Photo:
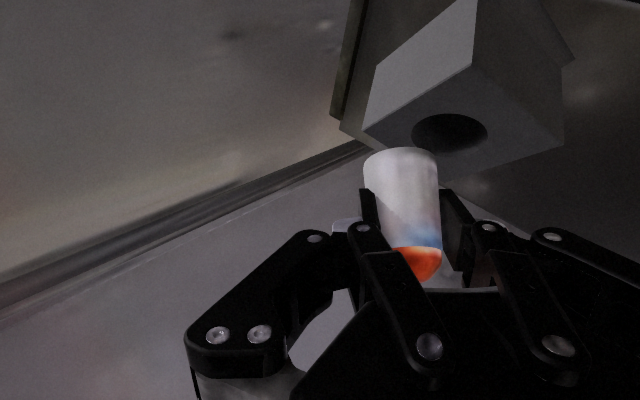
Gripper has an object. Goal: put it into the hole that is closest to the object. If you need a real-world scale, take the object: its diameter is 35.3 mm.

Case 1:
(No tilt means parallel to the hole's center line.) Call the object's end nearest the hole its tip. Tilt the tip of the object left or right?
Right

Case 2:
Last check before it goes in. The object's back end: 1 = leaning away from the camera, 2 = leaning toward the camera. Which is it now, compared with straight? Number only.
1

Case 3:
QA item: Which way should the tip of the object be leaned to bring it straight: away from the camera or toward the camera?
The tip should be leaned 5° away from the camera.
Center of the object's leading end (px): (398, 163)
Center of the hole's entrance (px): (447, 137)
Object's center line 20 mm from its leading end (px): (402, 201)
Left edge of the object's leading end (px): (363, 166)
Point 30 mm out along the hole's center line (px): (441, 190)
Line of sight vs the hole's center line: 54°
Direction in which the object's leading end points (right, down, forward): [0.00, -0.93, 0.36]
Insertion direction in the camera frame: [0.24, -0.89, 0.39]
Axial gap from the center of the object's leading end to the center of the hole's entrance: 18 mm
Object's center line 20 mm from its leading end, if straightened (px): (392, 199)
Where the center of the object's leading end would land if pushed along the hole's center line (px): (404, 133)
